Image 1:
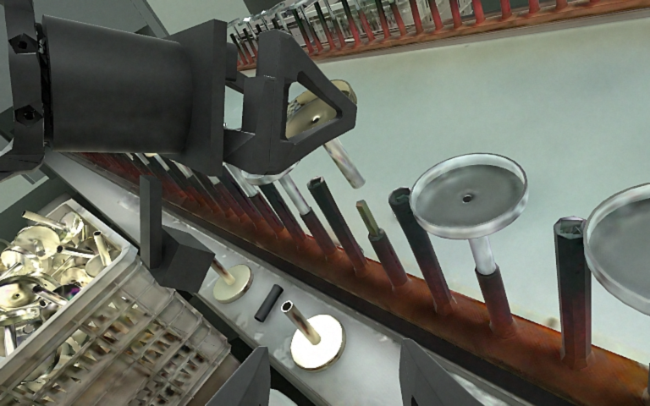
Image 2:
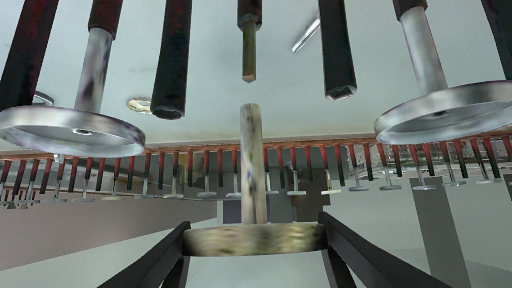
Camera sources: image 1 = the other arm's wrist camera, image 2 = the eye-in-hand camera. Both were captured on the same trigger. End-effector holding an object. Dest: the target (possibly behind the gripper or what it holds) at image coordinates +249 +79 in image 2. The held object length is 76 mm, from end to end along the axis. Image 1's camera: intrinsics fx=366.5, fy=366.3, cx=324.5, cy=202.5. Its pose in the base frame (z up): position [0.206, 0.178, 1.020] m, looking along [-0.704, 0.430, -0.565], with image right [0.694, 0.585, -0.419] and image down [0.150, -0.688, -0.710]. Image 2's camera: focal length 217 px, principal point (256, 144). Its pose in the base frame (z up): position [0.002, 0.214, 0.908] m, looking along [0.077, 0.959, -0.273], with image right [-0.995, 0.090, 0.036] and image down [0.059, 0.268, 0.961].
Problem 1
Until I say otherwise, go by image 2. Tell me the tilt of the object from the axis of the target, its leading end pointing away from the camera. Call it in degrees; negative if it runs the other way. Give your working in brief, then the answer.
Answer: If it were straight, the object would be seen about 65° from end-on
It's seen about 58° from end-on
Its rear end leans 65 - 58 = 7° towards the camera, so its leading end points away from the camera
=> 7
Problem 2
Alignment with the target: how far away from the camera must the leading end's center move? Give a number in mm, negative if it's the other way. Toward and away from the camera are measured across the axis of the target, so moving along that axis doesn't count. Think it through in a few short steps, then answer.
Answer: Image 2: leading end at (250, 109), target at (249, 79)
Image 1: leading end at (358, 183), target at (360, 202)
Let g be the gap along the axis, d the offset away from image 2's camera, and s the offset to the right in image 2
s ≈ 0.1 mm
In image 2 it looks 16.9 mm out along the axis: 0.84 g + 0.54 d = 16.9
In image 1 it looks 6.2 mm across the axis (right is positive): 0.85 d - 0.52 s = 6.2
Solving: g = 15.4 mm, d = 7.4 mm
=> -7.4
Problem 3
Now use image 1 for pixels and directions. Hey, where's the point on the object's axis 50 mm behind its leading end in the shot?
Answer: (327, 138)
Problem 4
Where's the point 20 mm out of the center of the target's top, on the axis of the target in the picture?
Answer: (350, 184)
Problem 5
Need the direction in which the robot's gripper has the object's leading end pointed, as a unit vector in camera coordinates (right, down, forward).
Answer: [0.50, 0.62, 0.60]
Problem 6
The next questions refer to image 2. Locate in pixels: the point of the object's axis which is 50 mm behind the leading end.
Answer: (253, 193)
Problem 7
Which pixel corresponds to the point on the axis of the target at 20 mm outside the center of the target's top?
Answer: (250, 110)
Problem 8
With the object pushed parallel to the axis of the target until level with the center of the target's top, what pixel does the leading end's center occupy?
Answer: (249, 86)
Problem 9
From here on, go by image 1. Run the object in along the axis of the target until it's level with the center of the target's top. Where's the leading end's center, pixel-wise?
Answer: (365, 196)
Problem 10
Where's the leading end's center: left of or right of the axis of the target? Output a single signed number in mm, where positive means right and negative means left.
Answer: 6.1
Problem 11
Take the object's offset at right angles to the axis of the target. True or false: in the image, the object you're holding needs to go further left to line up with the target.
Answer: True
